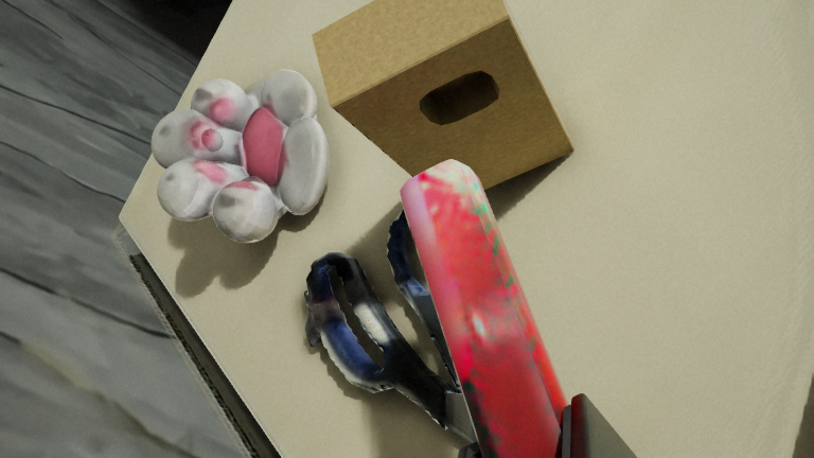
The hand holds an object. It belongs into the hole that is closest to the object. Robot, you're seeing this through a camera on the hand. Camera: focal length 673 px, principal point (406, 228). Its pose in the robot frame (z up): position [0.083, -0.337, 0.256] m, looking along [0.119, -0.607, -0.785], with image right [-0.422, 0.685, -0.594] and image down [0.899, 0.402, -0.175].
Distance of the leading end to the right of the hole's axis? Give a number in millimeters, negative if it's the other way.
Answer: -13.6
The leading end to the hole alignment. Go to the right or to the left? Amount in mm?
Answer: Right, 13.6 mm
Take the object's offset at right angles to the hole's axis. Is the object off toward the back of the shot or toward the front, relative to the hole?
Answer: Toward the back
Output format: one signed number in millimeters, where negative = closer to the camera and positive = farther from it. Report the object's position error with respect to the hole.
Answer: 1.3
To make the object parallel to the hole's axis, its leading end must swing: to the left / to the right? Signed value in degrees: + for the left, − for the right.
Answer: -2
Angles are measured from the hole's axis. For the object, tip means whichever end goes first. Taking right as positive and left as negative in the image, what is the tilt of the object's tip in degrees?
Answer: -2°
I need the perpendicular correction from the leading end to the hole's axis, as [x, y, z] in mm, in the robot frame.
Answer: [-9.8, 8.2, -4.7]
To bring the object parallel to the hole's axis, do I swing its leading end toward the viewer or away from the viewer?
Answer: Toward
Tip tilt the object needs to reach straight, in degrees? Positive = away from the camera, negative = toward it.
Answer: -6°
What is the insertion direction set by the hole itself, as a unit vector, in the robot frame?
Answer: [-0.64, -0.77, 0.00]
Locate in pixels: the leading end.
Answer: (436, 177)
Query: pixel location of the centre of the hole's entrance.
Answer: (459, 99)
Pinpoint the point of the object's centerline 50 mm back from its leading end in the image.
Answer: (493, 337)
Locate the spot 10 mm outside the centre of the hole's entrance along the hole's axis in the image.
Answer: (469, 127)
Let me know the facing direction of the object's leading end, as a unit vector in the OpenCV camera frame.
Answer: [-0.26, -0.83, 0.49]
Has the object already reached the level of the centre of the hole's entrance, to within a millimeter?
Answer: No
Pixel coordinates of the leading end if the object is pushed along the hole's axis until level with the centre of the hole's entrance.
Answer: (417, 117)
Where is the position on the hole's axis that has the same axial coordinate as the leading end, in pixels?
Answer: (481, 160)
